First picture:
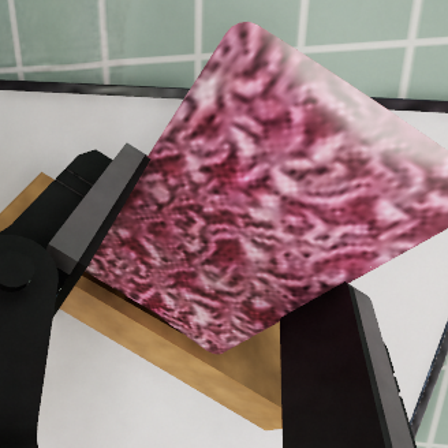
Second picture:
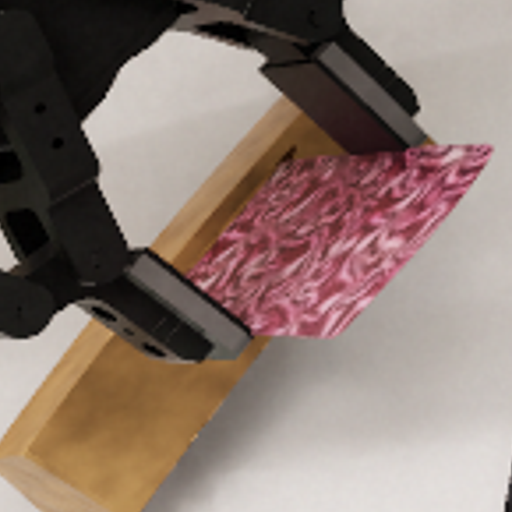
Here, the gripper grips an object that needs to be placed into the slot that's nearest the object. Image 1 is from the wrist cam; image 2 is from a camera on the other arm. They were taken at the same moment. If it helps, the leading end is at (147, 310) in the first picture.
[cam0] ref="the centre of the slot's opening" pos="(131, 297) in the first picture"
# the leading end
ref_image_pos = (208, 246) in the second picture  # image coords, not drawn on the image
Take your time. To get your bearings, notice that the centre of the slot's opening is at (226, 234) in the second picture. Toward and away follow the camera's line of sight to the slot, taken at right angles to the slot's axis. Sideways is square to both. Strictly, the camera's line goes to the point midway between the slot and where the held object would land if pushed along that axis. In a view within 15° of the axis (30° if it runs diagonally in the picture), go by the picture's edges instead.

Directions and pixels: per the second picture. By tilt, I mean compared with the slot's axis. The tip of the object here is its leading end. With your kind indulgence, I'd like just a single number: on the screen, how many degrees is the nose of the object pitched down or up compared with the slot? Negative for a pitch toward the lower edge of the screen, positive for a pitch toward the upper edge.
+6.6°

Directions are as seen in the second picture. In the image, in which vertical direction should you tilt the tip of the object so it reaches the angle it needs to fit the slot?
Down

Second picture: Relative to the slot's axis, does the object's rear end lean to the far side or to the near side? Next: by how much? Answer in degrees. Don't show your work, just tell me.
1.3° to the far side

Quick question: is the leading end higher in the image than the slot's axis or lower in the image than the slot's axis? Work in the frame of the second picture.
Lower

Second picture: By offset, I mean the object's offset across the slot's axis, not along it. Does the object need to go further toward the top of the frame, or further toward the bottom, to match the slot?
Further toward the top

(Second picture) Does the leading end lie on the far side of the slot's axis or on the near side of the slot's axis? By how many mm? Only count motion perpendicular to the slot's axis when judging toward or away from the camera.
6.5 mm to the near side

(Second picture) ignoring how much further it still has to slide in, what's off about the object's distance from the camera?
it's too close

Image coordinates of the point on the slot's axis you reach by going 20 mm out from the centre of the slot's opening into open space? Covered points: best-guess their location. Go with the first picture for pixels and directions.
(153, 273)

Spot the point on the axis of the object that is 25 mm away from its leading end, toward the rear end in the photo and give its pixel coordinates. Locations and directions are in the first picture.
(186, 275)

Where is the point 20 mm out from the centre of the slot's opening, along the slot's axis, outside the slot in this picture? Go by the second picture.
(268, 224)

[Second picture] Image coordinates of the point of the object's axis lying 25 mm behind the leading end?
(264, 243)

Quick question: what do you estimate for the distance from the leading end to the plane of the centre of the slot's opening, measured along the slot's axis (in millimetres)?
2.9

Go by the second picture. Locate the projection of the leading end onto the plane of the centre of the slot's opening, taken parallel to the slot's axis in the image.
(202, 248)

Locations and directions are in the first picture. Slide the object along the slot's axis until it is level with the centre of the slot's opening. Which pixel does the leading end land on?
(144, 313)

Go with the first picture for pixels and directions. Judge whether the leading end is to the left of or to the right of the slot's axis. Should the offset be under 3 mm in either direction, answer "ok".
Right
